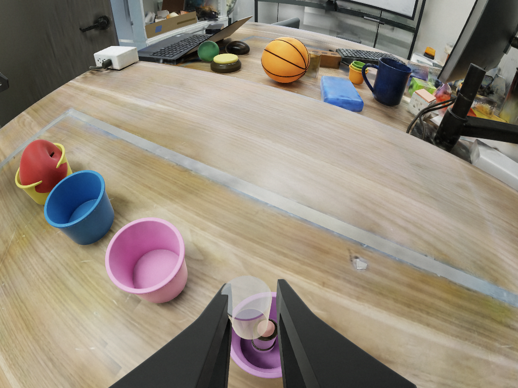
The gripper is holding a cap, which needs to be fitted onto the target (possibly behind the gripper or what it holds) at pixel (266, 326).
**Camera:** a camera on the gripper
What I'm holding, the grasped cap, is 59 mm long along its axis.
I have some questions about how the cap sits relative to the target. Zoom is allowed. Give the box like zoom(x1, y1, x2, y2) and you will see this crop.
zoom(200, 288, 300, 388)
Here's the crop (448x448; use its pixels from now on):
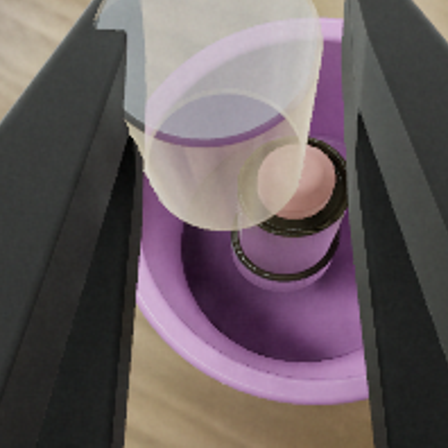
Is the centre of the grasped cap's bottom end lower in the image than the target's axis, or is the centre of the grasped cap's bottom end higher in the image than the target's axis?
higher
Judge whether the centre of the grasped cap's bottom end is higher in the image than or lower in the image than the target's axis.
higher
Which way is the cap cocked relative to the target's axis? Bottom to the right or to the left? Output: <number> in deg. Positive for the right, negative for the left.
1
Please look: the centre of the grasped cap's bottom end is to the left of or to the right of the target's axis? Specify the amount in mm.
9.5 mm left
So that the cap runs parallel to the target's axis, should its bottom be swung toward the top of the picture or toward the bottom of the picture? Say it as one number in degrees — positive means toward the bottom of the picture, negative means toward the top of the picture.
2
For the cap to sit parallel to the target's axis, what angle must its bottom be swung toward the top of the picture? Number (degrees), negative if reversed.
-2
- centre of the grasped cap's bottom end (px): [225, 161]
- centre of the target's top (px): [297, 171]
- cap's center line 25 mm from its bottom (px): [222, 121]
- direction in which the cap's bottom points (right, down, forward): [-0.02, 0.63, 0.78]
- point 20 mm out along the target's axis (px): [307, 136]
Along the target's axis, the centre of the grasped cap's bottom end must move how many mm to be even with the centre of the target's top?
Can't tell exactly when looking along the axis: roughly 0 to 13 mm. A side view would settle it.
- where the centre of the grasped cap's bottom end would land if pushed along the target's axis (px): [225, 163]
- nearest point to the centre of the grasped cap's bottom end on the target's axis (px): [298, 169]
